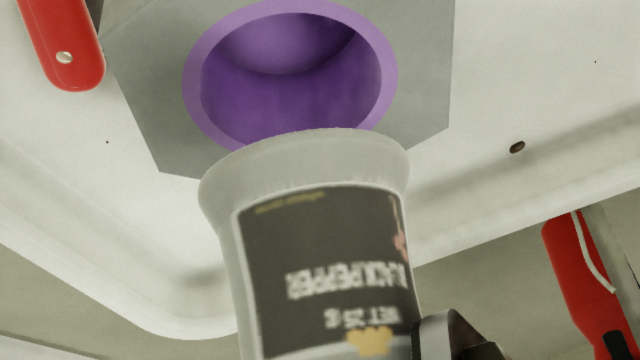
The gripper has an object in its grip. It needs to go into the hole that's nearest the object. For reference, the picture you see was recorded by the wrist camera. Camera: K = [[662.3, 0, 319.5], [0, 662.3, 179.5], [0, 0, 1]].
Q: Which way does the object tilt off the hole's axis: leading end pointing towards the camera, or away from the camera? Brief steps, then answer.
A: If it were straight, the object would be seen about 50° from end-on
It's seen about 66° from end-on
Its back end leans 66 - 50 = 16° away from the camera, so its leading end points towards the camera
=> towards
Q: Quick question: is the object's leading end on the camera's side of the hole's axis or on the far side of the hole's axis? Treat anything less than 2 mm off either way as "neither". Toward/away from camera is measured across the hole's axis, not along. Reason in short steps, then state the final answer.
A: Leading end at [303, 178], hole at [291, 89]
Gap along the axis ≈ 35.5 mm
Pushed straight in, it lands at [290, 68]
Its miss has a component of 21.2 px towards the camera
Scale that way ≈ 3.07 px/mm
Offset = 21.2 / 3.07 = 6.9 mm
=> camera's side
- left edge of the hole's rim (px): [200, 99]
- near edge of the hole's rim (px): [282, 13]
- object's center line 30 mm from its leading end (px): [329, 319]
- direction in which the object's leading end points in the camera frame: [-0.17, -0.90, 0.40]
